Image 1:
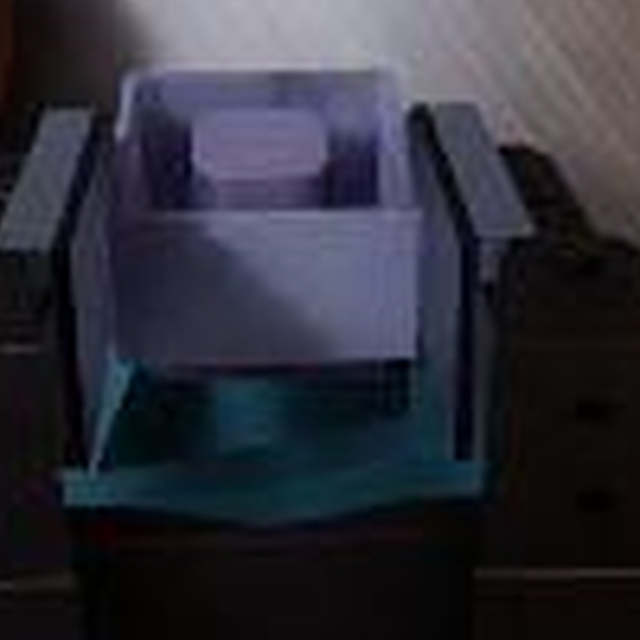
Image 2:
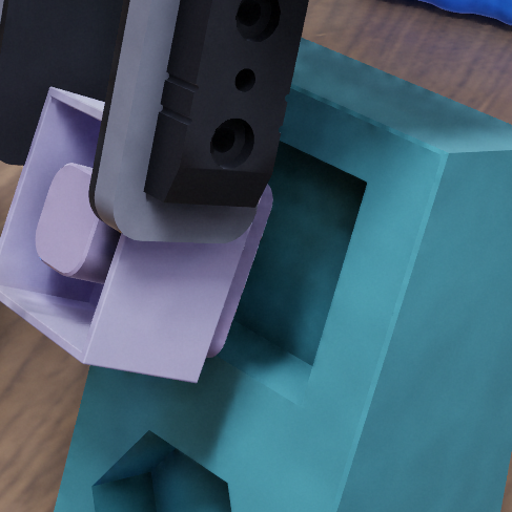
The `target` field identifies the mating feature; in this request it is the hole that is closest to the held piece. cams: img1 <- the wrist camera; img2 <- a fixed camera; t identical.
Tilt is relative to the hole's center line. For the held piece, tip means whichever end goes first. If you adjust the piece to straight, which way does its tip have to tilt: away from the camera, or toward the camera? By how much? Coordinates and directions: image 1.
Toward the camera, 13 degrees

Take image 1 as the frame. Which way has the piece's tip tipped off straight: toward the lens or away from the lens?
Away from the lens, by 13°.

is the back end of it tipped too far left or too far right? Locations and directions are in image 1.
right

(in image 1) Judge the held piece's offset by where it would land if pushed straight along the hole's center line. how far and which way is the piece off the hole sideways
2.4 mm right

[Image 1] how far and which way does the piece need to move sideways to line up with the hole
2.4 mm left

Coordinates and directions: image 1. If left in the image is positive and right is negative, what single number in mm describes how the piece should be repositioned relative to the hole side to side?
+2.4 mm

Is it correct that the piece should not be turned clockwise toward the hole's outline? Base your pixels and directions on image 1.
No
